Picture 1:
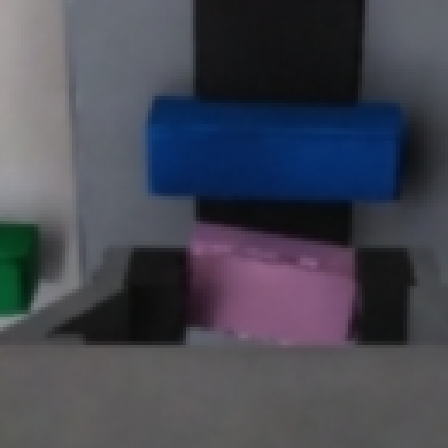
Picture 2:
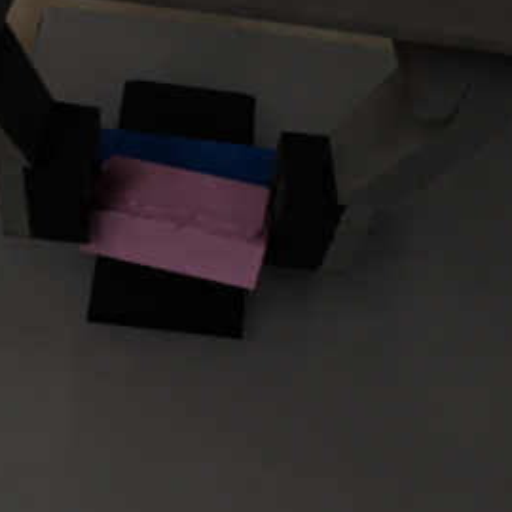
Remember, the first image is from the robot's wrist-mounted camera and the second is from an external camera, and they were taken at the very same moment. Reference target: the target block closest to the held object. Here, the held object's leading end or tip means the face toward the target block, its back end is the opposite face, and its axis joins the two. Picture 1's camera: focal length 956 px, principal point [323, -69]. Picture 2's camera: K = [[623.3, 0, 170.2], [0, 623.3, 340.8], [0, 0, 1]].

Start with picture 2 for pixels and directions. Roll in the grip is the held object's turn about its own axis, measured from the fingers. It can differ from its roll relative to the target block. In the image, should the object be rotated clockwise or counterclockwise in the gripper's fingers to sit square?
counterclockwise
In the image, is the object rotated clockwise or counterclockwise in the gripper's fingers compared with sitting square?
clockwise
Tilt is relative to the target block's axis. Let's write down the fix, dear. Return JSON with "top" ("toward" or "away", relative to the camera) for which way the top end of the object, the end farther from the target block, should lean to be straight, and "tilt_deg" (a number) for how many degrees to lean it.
{"top": "toward", "tilt_deg": 20}
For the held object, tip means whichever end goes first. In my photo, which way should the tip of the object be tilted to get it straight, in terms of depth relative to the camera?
Away from the camera
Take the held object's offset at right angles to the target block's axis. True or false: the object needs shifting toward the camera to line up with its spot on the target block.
False
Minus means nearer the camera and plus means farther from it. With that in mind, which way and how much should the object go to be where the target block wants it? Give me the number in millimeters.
+21.4 mm
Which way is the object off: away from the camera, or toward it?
toward
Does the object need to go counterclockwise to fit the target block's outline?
Yes
